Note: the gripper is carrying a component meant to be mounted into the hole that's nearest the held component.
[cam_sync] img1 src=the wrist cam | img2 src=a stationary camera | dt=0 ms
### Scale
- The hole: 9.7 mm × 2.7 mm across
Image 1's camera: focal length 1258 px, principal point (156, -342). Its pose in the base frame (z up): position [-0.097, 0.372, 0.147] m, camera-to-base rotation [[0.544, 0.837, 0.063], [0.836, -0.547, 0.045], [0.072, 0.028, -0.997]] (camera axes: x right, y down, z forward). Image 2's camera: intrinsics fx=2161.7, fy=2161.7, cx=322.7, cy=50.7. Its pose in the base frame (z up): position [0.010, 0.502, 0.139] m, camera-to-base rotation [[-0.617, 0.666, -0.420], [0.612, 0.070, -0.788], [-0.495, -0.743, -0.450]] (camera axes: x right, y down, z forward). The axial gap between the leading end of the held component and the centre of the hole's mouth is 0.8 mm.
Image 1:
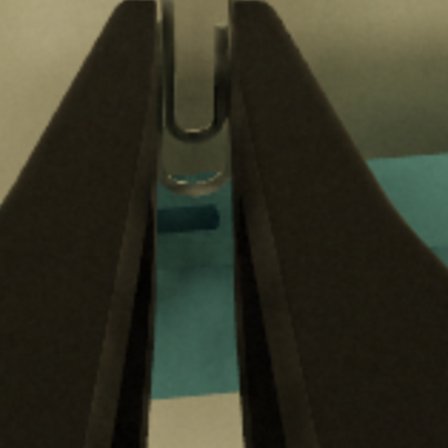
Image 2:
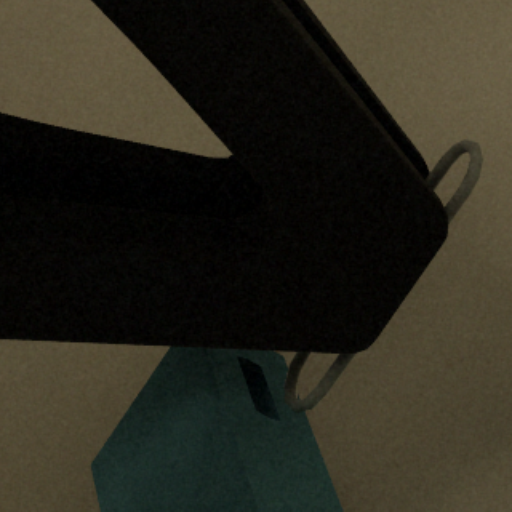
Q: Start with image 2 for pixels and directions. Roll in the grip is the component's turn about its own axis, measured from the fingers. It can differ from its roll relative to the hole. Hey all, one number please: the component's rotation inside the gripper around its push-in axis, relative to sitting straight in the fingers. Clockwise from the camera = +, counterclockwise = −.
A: -5.3°

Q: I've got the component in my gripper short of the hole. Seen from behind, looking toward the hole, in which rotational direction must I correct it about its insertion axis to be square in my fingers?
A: Clockwise

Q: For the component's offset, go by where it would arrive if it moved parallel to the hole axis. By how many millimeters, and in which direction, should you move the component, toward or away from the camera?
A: 1.6 mm away from the camera

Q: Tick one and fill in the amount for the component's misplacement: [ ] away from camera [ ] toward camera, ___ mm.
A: Toward camera, 1.6 mm

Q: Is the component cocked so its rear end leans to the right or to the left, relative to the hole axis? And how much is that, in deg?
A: 0.5° right

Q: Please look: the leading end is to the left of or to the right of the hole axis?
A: right

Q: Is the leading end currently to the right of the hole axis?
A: yes

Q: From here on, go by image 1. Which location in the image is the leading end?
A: (195, 194)

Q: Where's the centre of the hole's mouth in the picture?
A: (167, 220)

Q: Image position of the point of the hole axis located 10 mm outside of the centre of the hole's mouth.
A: (166, 142)

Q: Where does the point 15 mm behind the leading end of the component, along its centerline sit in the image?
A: (195, 73)

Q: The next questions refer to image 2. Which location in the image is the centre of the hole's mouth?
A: (258, 388)

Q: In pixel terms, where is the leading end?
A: (287, 405)

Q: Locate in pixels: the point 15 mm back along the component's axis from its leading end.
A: (382, 272)

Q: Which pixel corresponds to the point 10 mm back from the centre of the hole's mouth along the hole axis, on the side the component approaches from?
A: (319, 299)

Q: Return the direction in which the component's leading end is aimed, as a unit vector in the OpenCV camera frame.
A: [-0.55, 0.80, 0.22]

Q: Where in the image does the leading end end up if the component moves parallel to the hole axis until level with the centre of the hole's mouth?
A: (282, 413)

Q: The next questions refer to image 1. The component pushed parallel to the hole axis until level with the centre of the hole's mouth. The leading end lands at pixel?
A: (195, 200)
